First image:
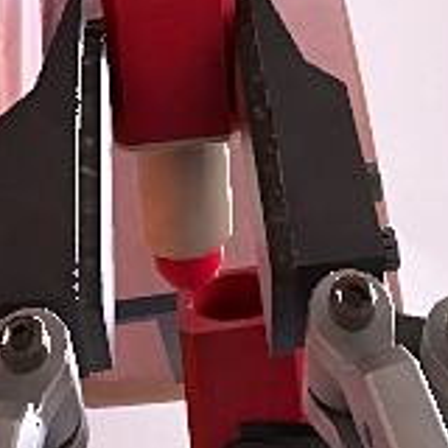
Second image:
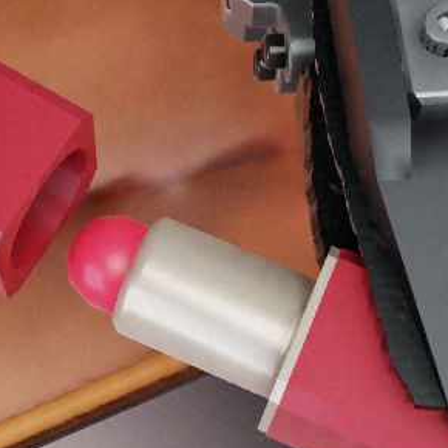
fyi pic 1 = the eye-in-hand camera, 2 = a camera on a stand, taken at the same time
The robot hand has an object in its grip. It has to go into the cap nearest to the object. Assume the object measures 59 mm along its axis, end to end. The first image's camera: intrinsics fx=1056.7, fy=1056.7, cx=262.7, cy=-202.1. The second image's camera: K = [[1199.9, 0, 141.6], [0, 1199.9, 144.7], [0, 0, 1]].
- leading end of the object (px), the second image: (74, 245)
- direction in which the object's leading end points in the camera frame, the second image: [-0.91, -0.37, 0.18]

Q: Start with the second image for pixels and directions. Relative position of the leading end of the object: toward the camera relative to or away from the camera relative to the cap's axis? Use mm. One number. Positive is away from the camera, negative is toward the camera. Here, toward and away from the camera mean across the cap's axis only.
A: 7.3
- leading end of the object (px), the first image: (191, 282)

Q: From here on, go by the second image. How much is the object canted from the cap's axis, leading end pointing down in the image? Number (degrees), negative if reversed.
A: 7

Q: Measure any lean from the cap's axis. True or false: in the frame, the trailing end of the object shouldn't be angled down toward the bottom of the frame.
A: False
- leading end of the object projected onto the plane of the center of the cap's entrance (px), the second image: (51, 232)
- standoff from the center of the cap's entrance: 3.3 mm
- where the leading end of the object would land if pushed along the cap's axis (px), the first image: (192, 301)
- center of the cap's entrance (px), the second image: (49, 208)
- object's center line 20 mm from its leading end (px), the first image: (182, 172)
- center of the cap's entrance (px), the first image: (237, 296)
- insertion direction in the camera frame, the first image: [0.09, 1.00, 0.02]
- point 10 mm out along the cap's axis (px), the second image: (119, 250)

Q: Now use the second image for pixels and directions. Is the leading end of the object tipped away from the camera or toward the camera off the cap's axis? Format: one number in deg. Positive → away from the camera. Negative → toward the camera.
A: -1
